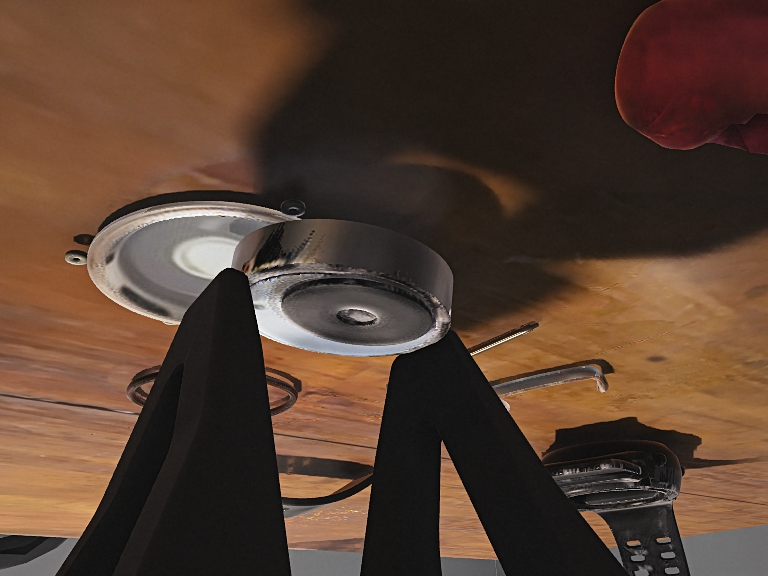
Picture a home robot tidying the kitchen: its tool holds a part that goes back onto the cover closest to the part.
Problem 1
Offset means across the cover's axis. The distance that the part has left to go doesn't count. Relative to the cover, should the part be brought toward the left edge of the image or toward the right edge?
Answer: It should be brought toward the left edge.
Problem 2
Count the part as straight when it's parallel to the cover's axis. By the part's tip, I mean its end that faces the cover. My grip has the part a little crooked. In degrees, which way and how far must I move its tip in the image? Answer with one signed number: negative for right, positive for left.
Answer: 7.8°
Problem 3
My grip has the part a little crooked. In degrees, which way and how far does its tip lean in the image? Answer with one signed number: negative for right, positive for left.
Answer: -7.8°
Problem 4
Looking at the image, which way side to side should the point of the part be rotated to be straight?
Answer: Left
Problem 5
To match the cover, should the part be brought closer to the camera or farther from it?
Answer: Farther
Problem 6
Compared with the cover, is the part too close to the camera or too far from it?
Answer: Too close
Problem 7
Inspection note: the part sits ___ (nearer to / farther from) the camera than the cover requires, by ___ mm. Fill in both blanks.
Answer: Nearer to, 6 mm
